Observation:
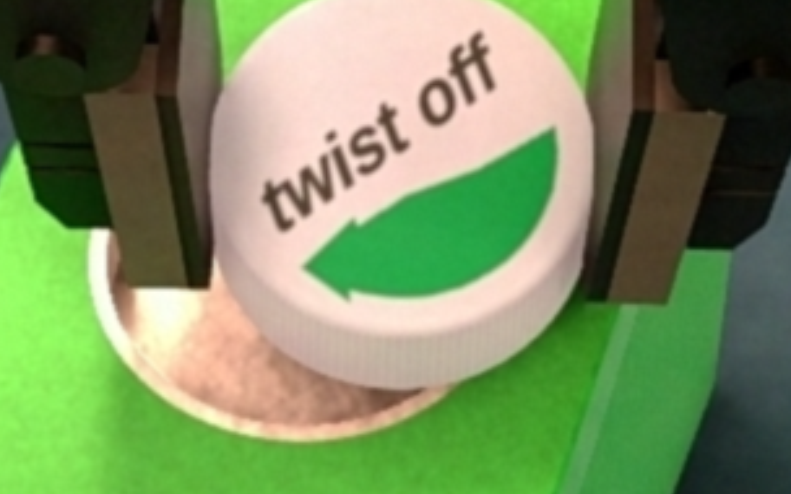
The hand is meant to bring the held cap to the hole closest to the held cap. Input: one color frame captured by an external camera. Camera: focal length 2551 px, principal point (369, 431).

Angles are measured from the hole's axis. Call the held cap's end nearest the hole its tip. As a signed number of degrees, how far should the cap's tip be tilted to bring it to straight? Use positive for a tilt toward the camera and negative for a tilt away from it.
+12°
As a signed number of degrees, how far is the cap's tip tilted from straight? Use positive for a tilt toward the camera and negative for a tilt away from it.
-12°
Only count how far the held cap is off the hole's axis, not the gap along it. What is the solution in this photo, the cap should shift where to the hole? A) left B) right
A
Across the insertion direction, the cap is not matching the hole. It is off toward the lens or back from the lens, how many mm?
Back from the lens, 2 mm.
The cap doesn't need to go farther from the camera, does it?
No, it doesn't.
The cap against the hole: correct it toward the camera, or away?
toward the camera
